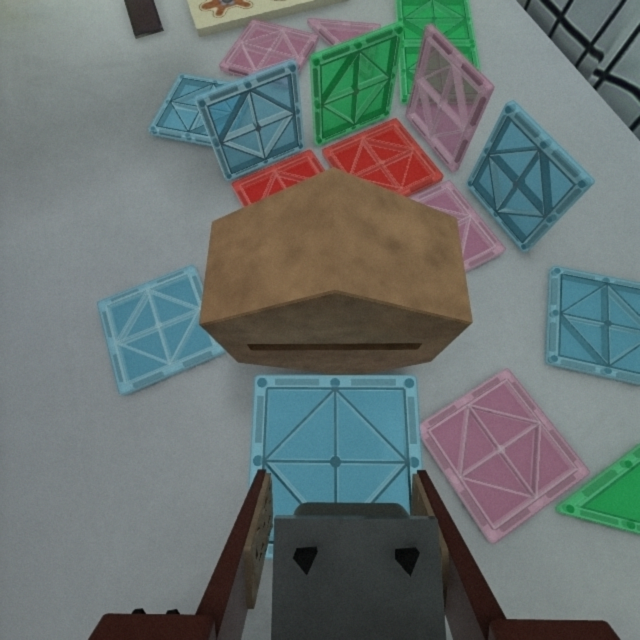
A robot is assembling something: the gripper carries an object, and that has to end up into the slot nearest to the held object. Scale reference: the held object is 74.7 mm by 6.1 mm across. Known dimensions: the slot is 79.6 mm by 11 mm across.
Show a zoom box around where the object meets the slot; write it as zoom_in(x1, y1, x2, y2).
zoom_in(180, 270, 490, 580)
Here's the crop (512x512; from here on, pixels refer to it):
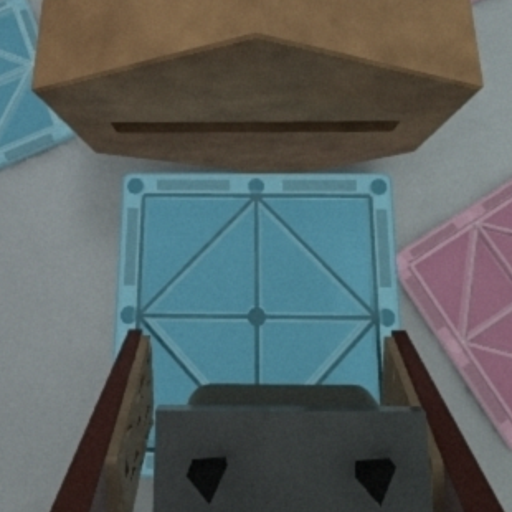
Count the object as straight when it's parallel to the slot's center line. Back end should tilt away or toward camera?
toward
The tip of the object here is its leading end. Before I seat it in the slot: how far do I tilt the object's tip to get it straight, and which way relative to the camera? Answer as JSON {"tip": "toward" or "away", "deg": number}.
{"tip": "away", "deg": 5}
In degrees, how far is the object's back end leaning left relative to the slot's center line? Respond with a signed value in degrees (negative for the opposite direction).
0
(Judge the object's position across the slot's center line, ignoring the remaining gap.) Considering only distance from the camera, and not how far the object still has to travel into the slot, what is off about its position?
It is too far from the camera
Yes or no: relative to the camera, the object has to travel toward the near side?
Yes
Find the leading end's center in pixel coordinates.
(256, 174)
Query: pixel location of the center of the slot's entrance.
(254, 127)
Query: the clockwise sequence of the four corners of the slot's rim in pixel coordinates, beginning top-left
(109, 122), (401, 120), (392, 131), (117, 133)
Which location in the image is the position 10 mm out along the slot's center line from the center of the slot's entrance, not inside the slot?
(254, 162)
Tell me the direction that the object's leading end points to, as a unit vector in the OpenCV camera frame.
[0.01, -0.96, 0.27]
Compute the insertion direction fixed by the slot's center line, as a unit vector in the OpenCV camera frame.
[0.00, -0.94, 0.35]
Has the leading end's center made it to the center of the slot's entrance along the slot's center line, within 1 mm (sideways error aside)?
no
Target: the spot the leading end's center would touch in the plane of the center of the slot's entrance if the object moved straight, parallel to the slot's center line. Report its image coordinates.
(255, 132)
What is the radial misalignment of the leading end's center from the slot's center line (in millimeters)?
5.2 mm
